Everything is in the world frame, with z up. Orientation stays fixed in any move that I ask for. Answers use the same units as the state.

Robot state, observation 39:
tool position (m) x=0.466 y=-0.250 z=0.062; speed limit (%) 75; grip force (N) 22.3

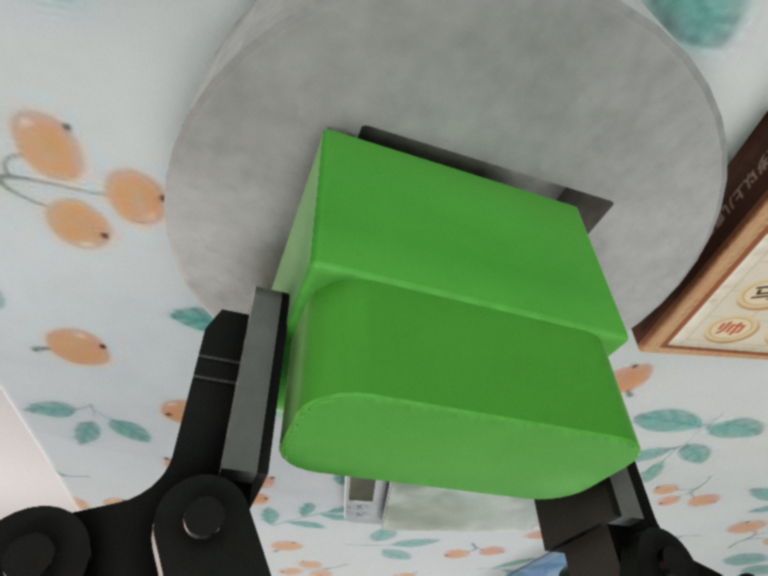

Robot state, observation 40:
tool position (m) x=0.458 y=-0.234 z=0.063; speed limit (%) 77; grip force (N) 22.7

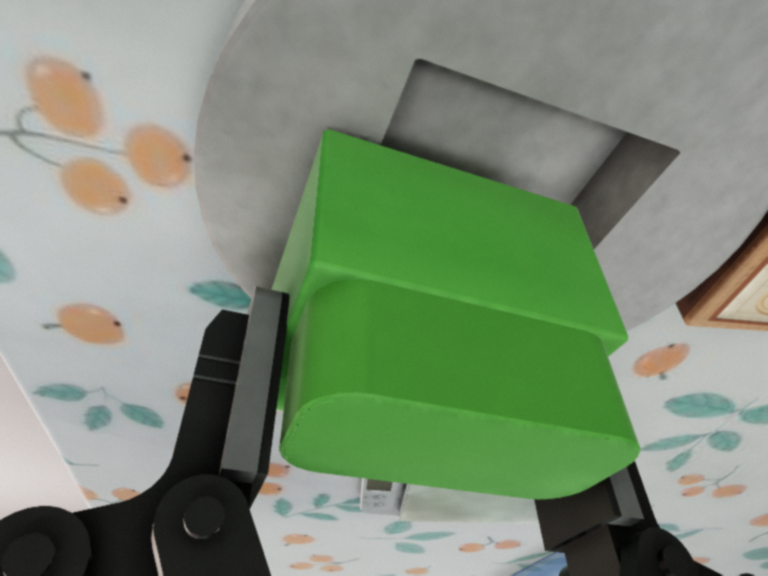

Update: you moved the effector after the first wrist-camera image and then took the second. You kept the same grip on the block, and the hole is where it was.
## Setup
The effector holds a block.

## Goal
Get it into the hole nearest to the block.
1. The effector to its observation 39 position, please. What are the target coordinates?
x=0.466 y=-0.250 z=0.062
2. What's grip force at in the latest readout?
22.7 N
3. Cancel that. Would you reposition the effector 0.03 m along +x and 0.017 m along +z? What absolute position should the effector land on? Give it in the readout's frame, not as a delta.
x=0.488 y=-0.234 z=0.080
